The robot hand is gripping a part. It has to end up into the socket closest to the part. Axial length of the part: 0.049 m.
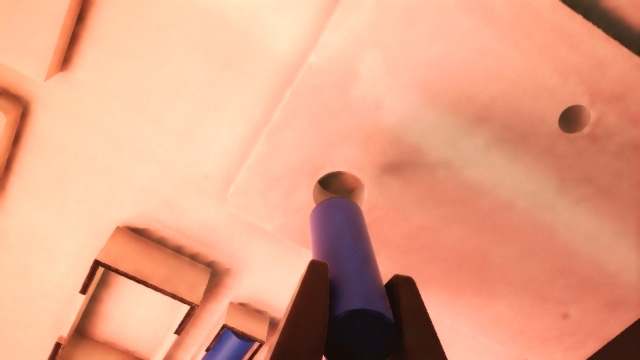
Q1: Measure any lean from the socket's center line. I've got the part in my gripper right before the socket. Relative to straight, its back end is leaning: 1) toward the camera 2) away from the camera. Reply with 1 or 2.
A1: 1
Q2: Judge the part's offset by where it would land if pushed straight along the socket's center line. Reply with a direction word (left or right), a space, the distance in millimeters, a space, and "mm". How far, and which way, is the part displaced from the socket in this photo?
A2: left 0.8 mm
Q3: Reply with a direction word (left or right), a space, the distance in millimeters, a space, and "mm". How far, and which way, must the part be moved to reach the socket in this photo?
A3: right 0.8 mm
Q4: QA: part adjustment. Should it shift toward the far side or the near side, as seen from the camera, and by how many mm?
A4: Far side, 3.6 mm
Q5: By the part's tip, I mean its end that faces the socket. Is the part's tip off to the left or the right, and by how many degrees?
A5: The left, 6°
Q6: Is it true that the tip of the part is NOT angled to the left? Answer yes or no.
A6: no
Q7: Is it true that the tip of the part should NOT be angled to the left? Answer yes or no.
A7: yes
